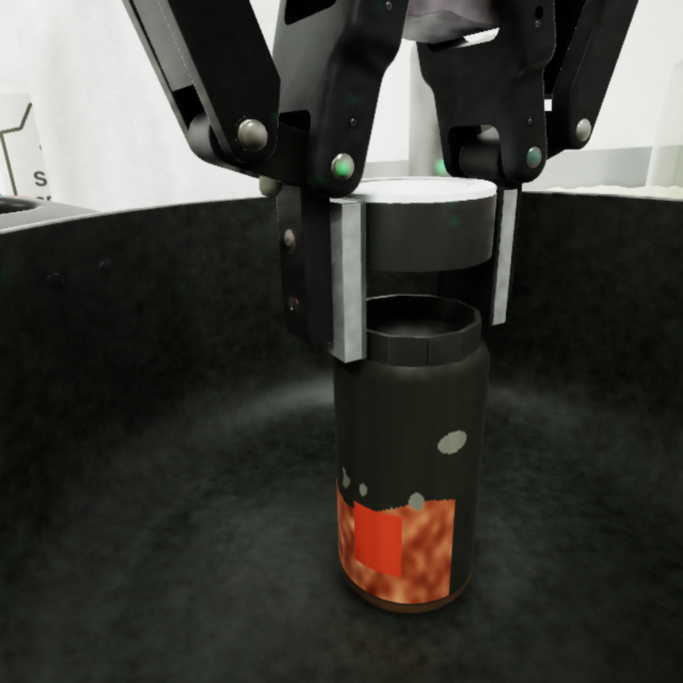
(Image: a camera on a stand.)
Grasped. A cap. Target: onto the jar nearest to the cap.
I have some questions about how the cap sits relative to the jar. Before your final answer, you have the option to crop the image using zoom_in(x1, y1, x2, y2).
zoom_in(320, 130, 570, 380)
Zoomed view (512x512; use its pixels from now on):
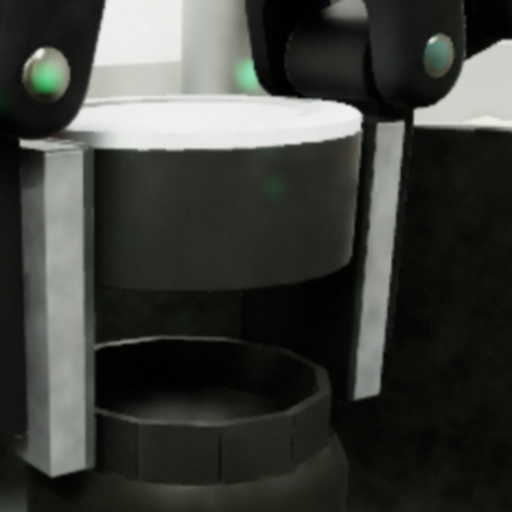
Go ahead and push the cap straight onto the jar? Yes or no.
No. Move the cap 1.4 mm to the right and 4.1 mm toward the viewer. Then guide it straight on.
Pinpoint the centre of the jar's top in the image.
x=186, y=375
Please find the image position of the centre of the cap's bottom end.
x=178, y=251
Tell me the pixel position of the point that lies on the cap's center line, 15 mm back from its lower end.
x=181, y=126
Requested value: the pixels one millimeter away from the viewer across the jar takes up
2.5
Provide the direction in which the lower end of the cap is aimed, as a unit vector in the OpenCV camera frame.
[0.02, 0.93, 0.37]
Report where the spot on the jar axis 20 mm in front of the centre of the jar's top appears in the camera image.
x=191, y=215
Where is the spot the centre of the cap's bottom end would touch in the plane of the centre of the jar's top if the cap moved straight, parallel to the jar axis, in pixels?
x=175, y=365
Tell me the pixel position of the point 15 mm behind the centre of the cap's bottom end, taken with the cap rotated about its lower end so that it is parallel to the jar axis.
x=181, y=126
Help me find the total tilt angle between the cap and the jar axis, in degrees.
0°
